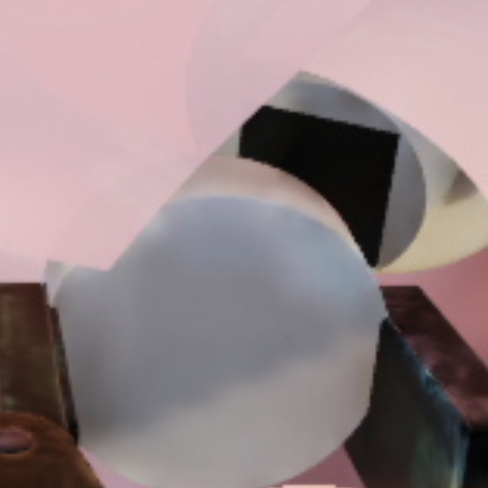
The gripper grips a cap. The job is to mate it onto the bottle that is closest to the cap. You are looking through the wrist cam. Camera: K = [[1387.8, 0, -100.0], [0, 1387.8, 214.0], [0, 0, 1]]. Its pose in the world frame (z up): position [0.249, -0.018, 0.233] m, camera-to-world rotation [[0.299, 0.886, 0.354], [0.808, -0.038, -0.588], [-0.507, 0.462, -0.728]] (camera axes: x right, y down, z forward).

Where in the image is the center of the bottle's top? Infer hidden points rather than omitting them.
(310, 185)

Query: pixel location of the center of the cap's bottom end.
(200, 305)

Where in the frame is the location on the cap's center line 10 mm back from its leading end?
(210, 344)

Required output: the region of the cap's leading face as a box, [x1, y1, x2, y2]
[40, 156, 365, 441]

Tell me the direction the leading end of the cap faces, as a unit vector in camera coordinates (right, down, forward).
[0.08, -0.39, 0.92]

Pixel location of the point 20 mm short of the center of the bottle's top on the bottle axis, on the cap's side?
(263, 256)

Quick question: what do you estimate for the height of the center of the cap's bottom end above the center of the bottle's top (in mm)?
32.6 mm

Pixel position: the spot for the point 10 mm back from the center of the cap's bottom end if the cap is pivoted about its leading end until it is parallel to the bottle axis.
(170, 349)

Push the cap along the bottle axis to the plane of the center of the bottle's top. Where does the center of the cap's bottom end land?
(282, 185)

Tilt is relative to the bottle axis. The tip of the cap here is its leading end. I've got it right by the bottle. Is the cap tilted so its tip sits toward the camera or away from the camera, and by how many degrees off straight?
Tip away from the camera, 19°

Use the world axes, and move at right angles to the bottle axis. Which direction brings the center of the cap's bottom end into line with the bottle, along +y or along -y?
+y

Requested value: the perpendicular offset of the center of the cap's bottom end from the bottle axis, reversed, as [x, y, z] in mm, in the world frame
[0.2, 3.9, 0.0]

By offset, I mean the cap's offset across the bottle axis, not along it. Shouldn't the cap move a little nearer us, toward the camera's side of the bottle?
Yes

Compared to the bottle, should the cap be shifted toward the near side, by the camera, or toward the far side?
Toward the near side, 2.4 mm.

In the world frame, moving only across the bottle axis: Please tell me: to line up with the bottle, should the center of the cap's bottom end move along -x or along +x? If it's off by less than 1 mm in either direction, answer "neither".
neither

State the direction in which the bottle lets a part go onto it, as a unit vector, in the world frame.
[0.00, 0.00, -1.00]

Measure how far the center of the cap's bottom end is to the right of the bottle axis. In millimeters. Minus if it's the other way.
-3.1

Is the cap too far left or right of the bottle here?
left
